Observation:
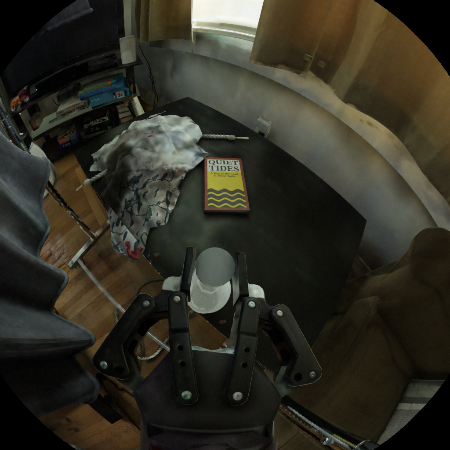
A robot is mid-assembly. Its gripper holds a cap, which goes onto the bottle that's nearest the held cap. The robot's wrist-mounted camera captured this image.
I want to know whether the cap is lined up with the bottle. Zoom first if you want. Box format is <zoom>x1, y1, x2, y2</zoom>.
<zoom>150, 240, 250, 340</zoom>
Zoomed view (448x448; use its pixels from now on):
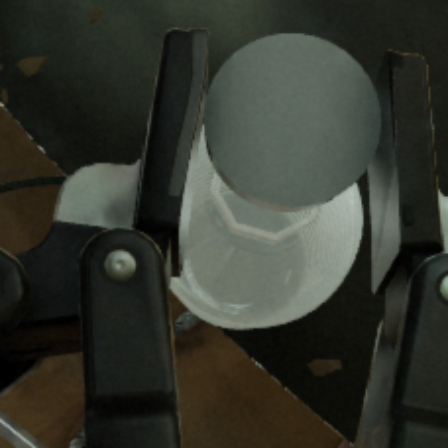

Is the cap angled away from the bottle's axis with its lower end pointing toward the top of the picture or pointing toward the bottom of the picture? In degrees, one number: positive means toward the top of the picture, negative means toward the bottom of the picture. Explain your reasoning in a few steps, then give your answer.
Lower end at (287, 130)
10 mm back along its center line: (292, 120)
If it were straight, that would be at (292, 116)
The difference has a component of 3.8 px toward the bottom of the picture
At about 5.72 px/mm, that's 3.8 / 5.72 = 0.7 mm
Its tail end leans asin(0.7 / 10) = 4° that way, so its lower end points toward the top of the picture
Answer: 4

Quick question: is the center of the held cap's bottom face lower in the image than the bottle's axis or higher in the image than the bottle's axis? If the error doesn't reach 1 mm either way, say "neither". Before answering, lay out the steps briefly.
Lower end at (287, 130), bottle at (268, 183)
Gap along the axis ≈ 29.3 mm
Pushed straight on, it lands at (274, 163)
Its miss has a component of 19.9 px toward the top of the picture
Scale that way ≈ 4.58 px/mm
Offset = 19.9 / 4.58 = 4.3 mm
Answer: higher
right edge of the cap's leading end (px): (368, 133)
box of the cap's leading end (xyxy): [204, 52, 368, 212]
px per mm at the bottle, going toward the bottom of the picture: 4.6
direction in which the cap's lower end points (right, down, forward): [-0.14, 0.40, 0.91]
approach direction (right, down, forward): [-0.15, 0.46, 0.88]
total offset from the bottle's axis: 4.5 mm
